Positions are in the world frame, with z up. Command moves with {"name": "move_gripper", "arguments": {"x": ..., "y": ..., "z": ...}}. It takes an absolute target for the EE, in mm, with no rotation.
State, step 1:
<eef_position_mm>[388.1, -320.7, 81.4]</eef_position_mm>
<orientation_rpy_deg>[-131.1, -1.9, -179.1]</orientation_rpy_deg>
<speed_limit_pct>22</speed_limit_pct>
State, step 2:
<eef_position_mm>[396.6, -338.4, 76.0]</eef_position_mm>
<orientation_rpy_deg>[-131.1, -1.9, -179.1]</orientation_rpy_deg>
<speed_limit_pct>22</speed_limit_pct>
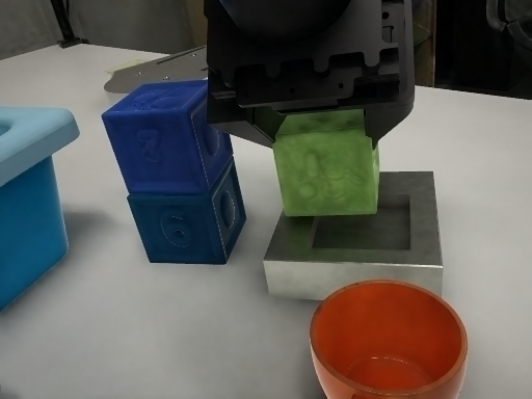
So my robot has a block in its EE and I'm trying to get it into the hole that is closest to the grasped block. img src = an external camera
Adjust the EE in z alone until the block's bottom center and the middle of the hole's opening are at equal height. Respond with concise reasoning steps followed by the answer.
Now at [396.6, -338.4, 76.0]
Move by [0.0, 0.0, -4.2]
x: 396.6 + 0.0 = 396.6
y: -338.4 + 0.0 = -338.4
z: 76.0 - 4.2 = 71.8
So: {"name": "move_gripper", "arguments": {"x": 396.6, "y": -338.4, "z": 71.8}}
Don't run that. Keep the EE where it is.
{"name": "move_gripper", "arguments": {"x": 396.6, "y": -338.4, "z": 76.0}}
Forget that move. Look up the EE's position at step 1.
[388.1, -320.7, 81.4]
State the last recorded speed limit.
22%
